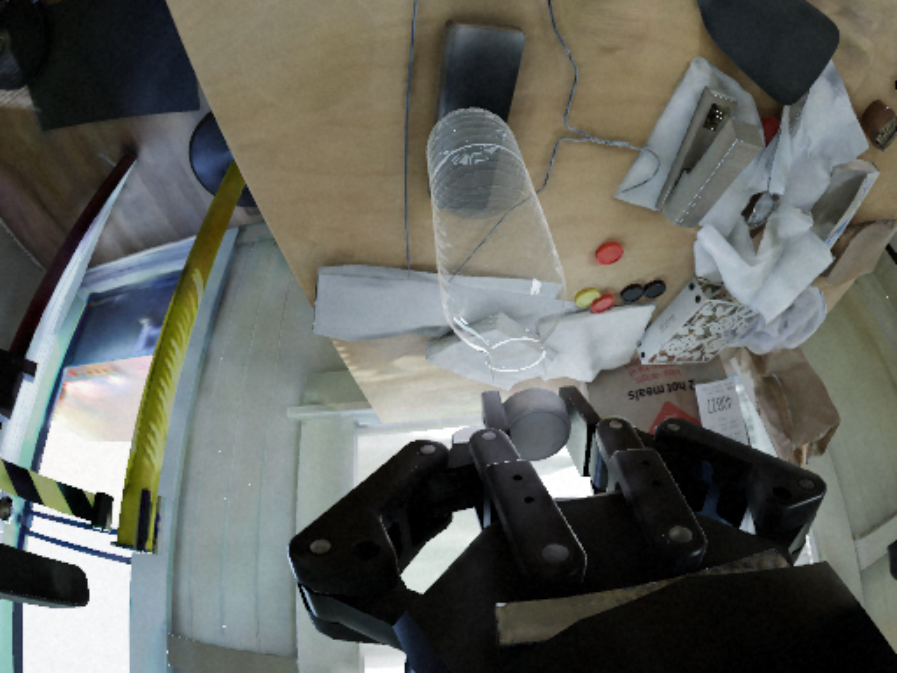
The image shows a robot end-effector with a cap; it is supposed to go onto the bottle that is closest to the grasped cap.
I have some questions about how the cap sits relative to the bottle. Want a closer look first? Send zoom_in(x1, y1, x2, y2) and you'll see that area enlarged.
zoom_in(440, 310, 620, 490)
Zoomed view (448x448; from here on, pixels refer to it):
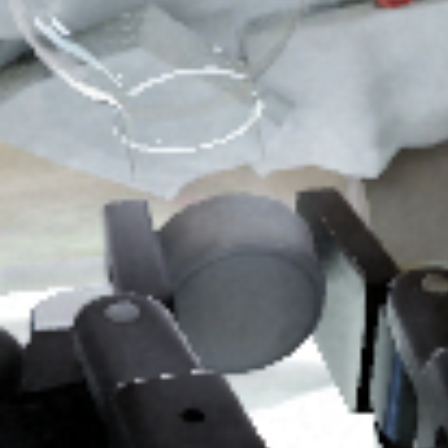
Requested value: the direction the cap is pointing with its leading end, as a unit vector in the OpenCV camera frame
[-0.01, -0.45, 0.89]
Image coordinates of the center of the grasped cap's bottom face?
(227, 266)
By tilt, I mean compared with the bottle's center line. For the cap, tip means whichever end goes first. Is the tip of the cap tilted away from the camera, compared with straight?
Yes
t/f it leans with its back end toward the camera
true
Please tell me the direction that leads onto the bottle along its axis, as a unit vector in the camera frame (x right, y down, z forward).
[-0.08, -0.83, 0.55]
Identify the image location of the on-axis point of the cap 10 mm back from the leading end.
(239, 306)
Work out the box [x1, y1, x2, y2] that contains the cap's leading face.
[139, 192, 314, 332]
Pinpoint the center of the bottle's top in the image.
(189, 118)
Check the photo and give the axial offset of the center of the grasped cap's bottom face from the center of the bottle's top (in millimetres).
31.7 mm
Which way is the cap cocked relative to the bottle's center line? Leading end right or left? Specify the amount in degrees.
left, 3.4°
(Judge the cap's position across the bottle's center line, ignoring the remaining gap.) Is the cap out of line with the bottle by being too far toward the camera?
Yes
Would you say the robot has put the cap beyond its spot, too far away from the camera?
No
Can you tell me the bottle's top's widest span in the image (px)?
153 px
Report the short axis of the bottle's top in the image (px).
75 px
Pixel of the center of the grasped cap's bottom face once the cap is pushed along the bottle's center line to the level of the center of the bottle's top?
(195, 96)
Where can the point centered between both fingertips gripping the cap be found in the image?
(219, 246)
